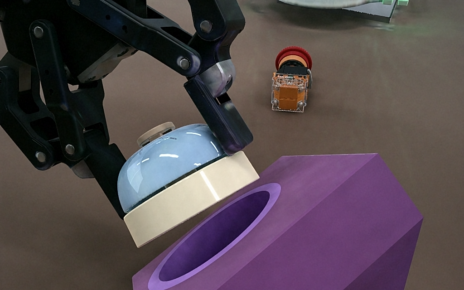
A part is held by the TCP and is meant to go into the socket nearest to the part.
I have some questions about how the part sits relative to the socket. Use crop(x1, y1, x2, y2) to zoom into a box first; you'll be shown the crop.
crop(80, 30, 340, 290)
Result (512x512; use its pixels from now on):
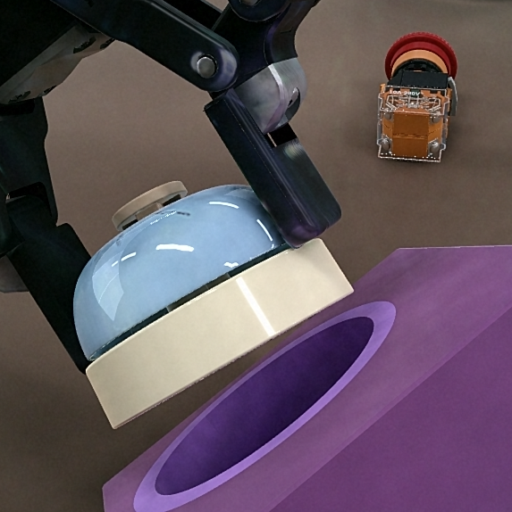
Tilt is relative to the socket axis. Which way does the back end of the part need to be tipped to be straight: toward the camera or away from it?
The back end needs to be tipped toward the camera.
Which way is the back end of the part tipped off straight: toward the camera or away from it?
The back end is tipped away from the camera.
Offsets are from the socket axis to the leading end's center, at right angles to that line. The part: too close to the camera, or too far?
Too close
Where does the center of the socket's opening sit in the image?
[263, 400]
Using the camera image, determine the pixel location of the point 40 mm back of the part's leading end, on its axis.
[156, 218]
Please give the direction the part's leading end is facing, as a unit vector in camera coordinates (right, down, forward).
[0.50, 0.86, -0.09]
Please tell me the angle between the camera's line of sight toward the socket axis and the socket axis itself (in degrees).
77°
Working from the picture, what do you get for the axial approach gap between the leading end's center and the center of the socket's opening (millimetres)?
13.7 mm
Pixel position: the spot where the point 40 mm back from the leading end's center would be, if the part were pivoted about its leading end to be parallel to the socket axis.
[135, 229]
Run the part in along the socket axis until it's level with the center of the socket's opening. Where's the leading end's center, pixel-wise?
[269, 403]
